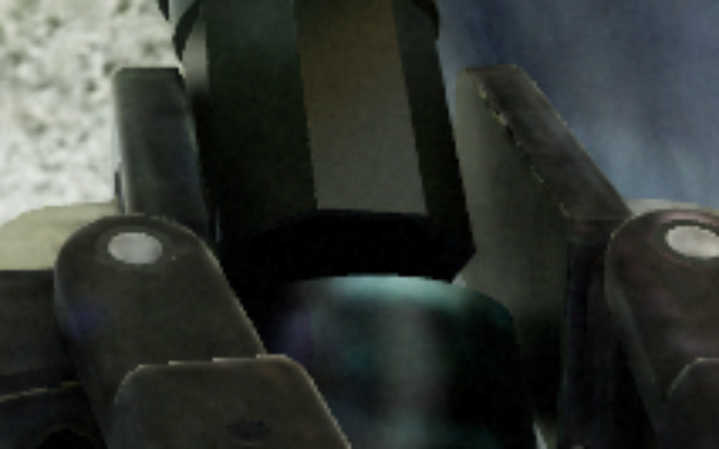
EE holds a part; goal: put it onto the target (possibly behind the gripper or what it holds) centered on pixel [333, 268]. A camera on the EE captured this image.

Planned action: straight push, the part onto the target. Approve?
Not yet. Move the part 5.6 mm towards the camera. Then push it straight on.
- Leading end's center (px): x=347, y=339
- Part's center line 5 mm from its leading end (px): x=353, y=393
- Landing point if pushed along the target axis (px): x=341, y=292
